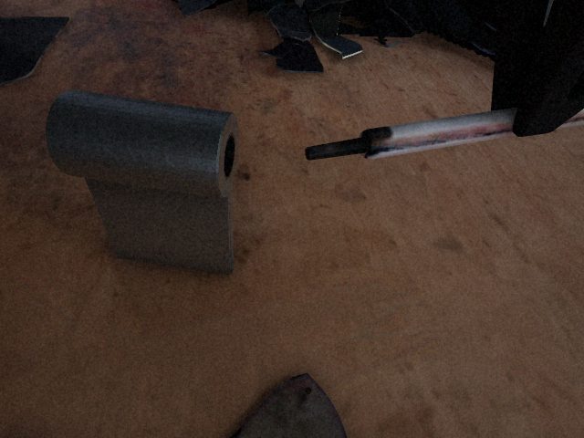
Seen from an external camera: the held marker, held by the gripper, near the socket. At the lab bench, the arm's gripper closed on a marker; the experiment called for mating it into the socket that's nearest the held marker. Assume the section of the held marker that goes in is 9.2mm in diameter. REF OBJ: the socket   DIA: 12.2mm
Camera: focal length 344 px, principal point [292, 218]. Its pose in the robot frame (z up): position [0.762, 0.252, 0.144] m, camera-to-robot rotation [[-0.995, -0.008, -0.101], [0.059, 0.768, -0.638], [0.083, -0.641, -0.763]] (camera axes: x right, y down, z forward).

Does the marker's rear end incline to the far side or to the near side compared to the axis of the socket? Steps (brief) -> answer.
If it were straight, the marker would be seen about 90° from end-on
It's seen about 106° from end-on
Its rear end leans 106 - 90 = 16° to the far side, so its leading end points to the near side
Answer: far side

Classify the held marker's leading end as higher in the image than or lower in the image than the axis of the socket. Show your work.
Leading end at [305, 154], socket at [229, 156]
Gap along the axis ≈ 22.3 mm
Pushed straight in, it lands at [231, 143]
Its miss has a component of 13.2 px toward the top of the picture
Scale that way ≈ 3.43 px/mm
Offset = 13.2 / 3.43 = 3.8 mm
Answer: higher

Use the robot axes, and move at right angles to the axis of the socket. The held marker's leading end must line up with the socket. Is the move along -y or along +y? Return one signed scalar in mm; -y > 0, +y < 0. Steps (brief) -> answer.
Move toward the bottom of the picture ≈ 3.9 mm, along [0.12, 0.63, -0.77]
Move to the far side ≈ -0.1 mm, along [-0.14, -0.75, -0.64]
y: 3.9 × 0.63 + -0.1 × -0.75 = 2.5 mm
Answer: -2.5

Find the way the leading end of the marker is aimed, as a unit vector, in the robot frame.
[0.98, 0.22, -0.04]

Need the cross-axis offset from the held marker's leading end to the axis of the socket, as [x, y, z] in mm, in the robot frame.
[0.5, 2.5, -2.9]

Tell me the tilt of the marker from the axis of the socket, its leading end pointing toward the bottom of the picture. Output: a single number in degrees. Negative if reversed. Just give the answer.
16
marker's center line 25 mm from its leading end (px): [383, 142]
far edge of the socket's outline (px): [233, 156]
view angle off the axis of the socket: 78°
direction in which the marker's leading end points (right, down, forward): [-0.96, 0.19, -0.20]
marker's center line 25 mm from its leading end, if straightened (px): [390, 166]
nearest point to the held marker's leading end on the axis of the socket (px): [304, 167]
